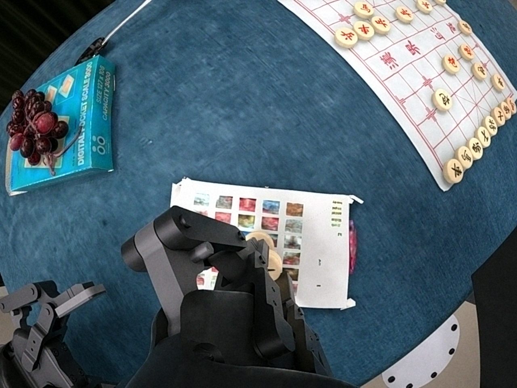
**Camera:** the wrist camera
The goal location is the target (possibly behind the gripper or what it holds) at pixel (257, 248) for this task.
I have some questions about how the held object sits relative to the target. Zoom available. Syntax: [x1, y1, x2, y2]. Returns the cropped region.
[200, 190, 310, 300]
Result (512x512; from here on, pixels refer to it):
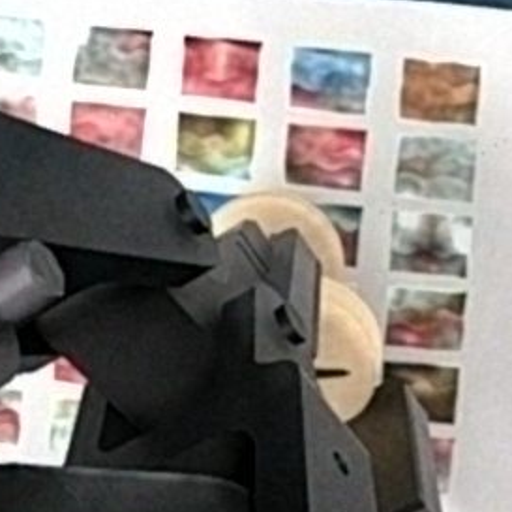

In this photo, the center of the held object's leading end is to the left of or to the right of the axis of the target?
Right

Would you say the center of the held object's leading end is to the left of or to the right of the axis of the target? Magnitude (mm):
6.1 mm right

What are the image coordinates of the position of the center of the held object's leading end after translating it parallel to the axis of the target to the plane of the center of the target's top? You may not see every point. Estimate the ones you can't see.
(303, 331)

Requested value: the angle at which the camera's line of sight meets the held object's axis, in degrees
31

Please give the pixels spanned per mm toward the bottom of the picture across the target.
6.1

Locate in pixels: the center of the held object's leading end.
(303, 339)

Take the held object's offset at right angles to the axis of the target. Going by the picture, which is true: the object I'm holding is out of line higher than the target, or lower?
lower

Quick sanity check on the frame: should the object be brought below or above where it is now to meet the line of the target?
Above

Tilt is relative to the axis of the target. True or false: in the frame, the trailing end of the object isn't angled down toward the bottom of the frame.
False

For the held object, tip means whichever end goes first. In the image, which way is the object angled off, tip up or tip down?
Tip up

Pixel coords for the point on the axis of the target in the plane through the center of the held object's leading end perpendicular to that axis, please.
(264, 276)

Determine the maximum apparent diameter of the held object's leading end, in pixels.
160

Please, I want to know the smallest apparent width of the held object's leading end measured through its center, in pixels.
135

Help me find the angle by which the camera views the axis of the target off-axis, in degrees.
8

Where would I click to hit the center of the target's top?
(266, 271)

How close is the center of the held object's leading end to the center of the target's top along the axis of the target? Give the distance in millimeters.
Unclear when looking along the axis: roughly 0 to 15 mm. A look from the side would help.

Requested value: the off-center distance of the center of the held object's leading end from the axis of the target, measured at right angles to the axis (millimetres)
11.8
